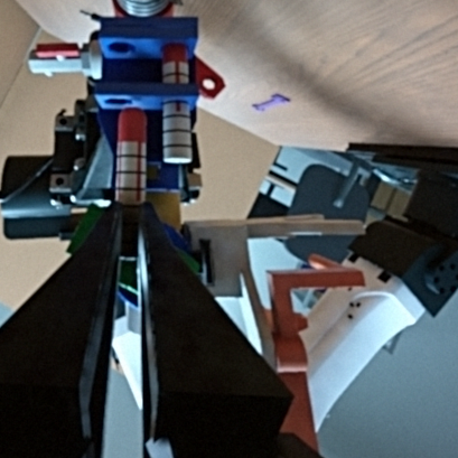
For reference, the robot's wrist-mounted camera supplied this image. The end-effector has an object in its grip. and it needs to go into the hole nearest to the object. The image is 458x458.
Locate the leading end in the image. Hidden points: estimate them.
[133, 108]

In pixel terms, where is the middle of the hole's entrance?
[119, 102]

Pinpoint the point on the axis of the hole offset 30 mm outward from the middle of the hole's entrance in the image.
[116, 188]

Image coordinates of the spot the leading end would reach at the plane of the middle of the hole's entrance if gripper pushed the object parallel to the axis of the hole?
[133, 98]

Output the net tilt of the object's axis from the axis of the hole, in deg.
1°
